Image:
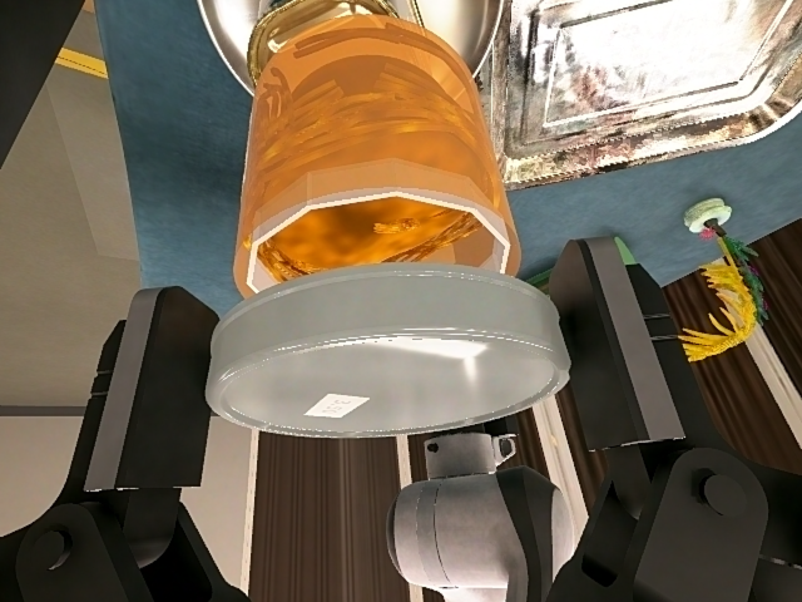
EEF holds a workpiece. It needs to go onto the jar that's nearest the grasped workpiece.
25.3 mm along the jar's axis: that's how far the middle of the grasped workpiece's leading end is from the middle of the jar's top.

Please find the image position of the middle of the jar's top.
(381, 282)

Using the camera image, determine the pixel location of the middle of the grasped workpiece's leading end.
(389, 354)

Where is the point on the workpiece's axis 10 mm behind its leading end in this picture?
(392, 392)

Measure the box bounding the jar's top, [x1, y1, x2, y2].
[247, 194, 508, 332]

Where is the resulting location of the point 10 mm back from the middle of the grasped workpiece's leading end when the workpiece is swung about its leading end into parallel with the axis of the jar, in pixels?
(393, 392)

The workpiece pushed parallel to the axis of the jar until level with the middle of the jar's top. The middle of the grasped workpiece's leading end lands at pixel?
(382, 272)

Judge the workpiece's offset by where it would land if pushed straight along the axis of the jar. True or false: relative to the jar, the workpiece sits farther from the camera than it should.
False

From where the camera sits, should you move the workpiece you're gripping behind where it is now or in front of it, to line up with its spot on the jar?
Behind

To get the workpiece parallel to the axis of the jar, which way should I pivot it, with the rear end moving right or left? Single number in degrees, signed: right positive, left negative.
1

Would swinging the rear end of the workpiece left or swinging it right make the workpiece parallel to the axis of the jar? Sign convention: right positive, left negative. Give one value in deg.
1

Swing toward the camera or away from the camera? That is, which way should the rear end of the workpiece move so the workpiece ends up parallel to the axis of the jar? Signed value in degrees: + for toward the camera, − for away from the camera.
-2

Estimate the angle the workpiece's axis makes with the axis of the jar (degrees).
2°
